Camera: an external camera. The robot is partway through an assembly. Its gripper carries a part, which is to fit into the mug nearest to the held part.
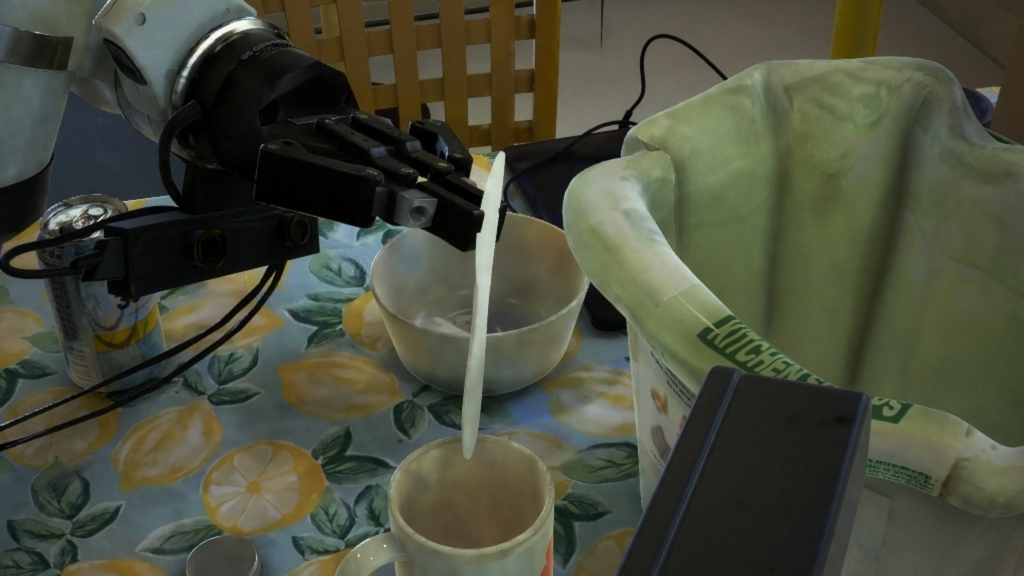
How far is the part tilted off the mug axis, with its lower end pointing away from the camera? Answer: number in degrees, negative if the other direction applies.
-17

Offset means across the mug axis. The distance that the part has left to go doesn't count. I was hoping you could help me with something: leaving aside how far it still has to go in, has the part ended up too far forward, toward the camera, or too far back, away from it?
back

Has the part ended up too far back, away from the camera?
Yes

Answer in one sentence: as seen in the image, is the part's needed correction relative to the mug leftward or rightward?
Its needed correction is rightward.

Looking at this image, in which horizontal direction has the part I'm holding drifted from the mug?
To the left.

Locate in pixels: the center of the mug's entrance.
(471, 491)

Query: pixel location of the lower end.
(467, 459)

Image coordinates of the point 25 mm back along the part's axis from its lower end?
(471, 413)

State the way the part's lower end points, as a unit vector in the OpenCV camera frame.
[-0.09, 0.94, 0.32]

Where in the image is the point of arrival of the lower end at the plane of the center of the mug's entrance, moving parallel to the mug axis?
(468, 473)
